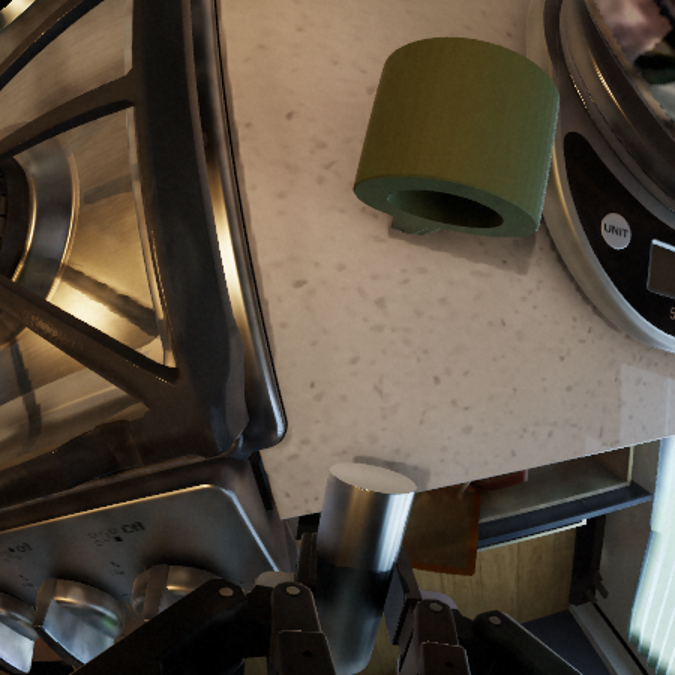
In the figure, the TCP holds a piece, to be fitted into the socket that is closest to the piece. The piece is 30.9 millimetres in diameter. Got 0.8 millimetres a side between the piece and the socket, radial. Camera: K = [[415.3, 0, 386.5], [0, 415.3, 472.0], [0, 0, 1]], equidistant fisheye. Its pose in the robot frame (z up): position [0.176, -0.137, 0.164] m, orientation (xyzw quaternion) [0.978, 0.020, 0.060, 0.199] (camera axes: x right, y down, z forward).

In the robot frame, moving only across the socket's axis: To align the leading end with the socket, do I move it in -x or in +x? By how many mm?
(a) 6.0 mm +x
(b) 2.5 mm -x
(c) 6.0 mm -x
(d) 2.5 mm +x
d
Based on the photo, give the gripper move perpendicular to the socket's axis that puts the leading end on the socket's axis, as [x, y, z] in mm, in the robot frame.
[2.5, -0.3, 15.3]
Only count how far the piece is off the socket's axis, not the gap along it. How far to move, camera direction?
14.6 mm toward the camera.
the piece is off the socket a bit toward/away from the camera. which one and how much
away, 14.6 mm
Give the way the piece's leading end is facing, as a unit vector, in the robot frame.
[0.17, 0.98, -0.10]
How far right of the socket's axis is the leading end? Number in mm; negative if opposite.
-5.2
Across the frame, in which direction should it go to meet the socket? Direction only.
right
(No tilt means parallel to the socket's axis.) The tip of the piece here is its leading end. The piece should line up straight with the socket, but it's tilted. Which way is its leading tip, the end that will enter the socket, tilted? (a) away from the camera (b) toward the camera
a
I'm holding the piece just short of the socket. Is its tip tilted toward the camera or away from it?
Away from the camera.
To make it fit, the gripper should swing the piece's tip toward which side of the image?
Left
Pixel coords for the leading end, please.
[373, 476]
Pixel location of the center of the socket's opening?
[445, 210]
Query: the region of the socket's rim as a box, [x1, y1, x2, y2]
[387, 189, 503, 227]
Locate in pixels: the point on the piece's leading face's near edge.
[370, 490]
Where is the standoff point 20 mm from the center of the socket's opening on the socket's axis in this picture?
[431, 276]
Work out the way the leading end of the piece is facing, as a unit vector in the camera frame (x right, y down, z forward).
[0.22, -0.94, -0.26]
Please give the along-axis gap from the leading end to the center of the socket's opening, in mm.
88.3
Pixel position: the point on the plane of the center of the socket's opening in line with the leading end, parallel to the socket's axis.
[425, 218]
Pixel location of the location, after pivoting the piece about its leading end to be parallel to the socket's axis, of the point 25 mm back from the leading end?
[361, 537]
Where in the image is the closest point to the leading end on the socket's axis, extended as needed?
[385, 497]
